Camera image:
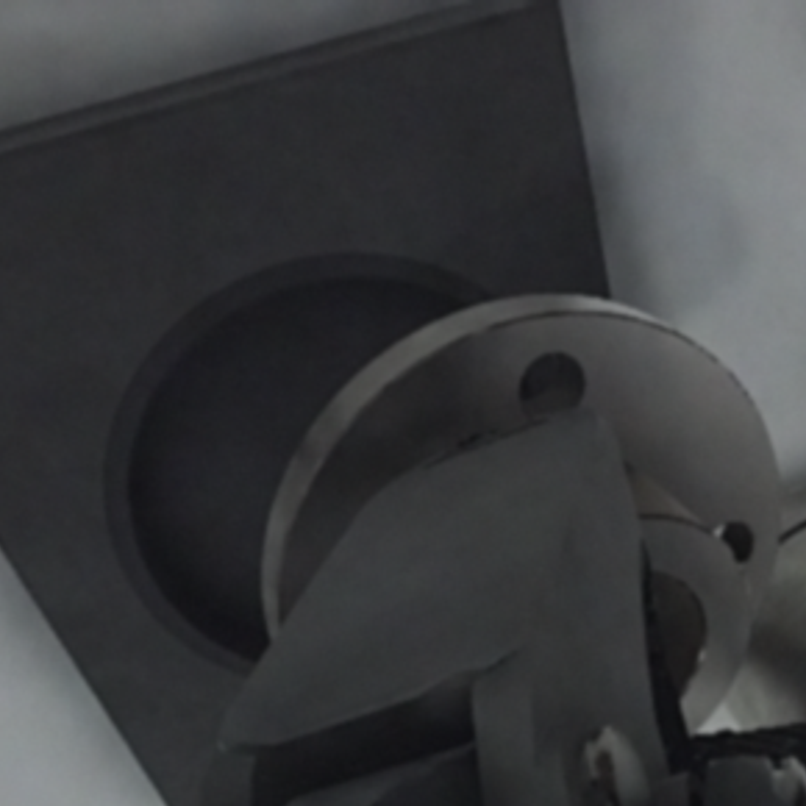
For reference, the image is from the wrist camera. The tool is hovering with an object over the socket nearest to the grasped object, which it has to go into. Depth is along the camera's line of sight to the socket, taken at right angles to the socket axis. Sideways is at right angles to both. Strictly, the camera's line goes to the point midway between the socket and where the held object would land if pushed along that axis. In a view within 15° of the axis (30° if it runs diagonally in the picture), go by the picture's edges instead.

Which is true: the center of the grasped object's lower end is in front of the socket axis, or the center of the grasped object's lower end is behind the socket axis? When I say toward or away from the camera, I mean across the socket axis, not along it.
In front
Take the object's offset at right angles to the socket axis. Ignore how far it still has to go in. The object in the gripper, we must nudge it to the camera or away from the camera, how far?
Away from the camera, 7.6 mm.
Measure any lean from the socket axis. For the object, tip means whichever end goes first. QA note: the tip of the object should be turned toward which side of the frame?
Right
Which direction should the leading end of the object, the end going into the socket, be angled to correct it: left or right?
right
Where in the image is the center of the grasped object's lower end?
(529, 560)
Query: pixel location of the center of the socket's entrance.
(361, 496)
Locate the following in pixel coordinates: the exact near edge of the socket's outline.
(237, 308)
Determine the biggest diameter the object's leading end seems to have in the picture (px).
527
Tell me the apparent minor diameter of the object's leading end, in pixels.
437
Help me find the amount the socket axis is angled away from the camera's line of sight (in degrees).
28
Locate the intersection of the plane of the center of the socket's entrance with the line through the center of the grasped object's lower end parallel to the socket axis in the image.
(418, 405)
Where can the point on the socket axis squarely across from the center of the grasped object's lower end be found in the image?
(454, 671)
